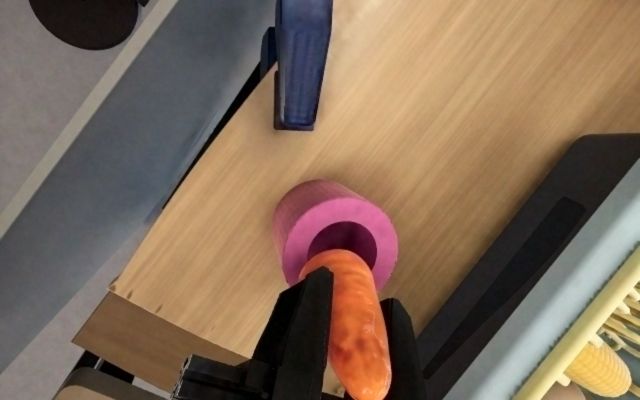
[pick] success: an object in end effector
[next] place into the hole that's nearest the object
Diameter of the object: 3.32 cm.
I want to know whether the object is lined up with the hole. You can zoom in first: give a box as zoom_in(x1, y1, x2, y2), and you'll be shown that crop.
zoom_in(190, 90, 500, 400)
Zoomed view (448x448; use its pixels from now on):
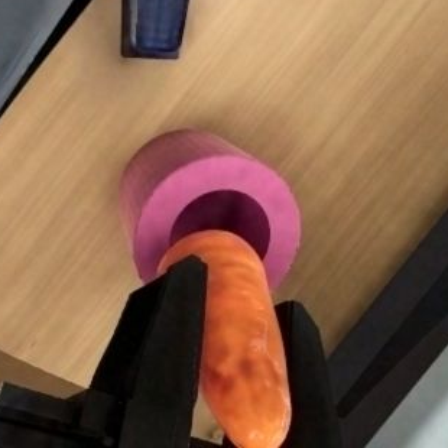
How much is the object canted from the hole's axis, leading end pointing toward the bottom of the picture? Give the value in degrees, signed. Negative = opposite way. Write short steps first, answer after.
Leading end at [206, 271]
50 mm back along its center line: [253, 409]
If it were straight, that would be at [271, 376]
The difference has a component of 33.2 px toward the bottom of the picture
At about 4.01 px/mm, that's 33.2 / 4.01 = 8.3 mm
Its tail end leans asin(8.3 / 50) = 10° that way, so its leading end points toward the top of the picture
Answer: -10
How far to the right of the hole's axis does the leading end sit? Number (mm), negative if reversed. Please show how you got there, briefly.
Leading end at [206, 271], hole at [220, 240]
Gap along the axis ≈ 12.1 mm
Pushed straight in, it lands at [196, 255]
Its miss has a component of 24.4 px left
Scale that way ≈ 2.86 px/mm
Offset = 24.4 / 2.86 = 8.5 mm
Answer: -8.5
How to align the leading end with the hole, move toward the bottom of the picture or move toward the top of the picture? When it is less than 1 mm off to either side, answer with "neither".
Up
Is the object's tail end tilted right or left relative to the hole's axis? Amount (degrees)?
Left, 4°
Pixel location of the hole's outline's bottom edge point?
[220, 288]
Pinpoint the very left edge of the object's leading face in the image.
[155, 274]
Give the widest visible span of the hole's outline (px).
107 px
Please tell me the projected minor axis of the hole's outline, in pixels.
94 px
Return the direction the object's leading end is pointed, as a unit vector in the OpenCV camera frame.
[-0.17, -0.38, 0.91]
